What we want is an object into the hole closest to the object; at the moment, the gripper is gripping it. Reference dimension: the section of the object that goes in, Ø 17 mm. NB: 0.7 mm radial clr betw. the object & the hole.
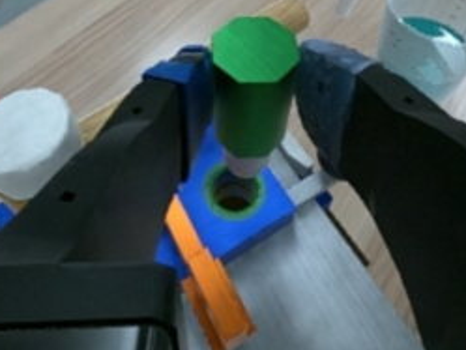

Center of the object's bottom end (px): (246, 159)
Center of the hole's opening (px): (234, 188)
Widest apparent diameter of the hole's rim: 47 px
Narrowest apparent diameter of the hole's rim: 45 px
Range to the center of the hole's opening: 19.5 cm
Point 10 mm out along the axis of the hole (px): (234, 177)
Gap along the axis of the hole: 0.033 m
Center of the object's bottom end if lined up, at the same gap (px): (234, 150)
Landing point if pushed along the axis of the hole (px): (244, 196)
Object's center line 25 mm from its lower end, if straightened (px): (247, 122)
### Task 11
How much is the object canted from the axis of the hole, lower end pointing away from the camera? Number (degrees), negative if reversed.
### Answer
1.0
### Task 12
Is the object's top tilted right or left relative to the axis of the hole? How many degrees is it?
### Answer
0.8° right
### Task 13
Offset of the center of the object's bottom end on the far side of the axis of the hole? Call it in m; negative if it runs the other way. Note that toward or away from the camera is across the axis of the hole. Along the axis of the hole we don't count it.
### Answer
-0.003
